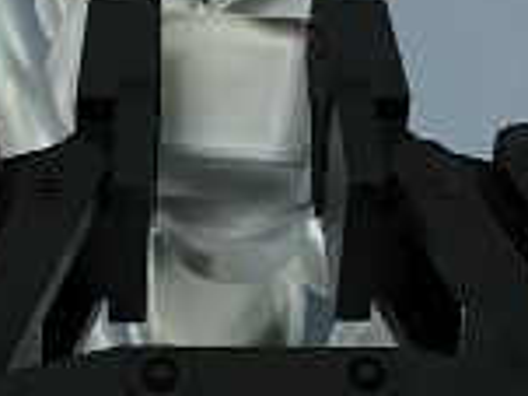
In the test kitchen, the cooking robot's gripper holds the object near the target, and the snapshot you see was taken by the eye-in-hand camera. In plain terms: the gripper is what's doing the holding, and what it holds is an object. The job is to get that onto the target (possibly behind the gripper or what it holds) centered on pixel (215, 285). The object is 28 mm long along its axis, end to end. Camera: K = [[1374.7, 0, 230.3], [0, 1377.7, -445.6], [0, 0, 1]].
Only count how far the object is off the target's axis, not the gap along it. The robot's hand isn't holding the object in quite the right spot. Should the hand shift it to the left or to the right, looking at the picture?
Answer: It should shift it to the left.
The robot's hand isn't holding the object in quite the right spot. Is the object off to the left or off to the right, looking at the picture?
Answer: It's off to the right.
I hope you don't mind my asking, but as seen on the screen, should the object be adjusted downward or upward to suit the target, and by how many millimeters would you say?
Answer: Downward, 2 mm
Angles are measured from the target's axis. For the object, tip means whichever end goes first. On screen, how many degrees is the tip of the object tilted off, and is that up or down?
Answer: 15°, down
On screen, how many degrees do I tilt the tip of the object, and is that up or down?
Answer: 15°, up
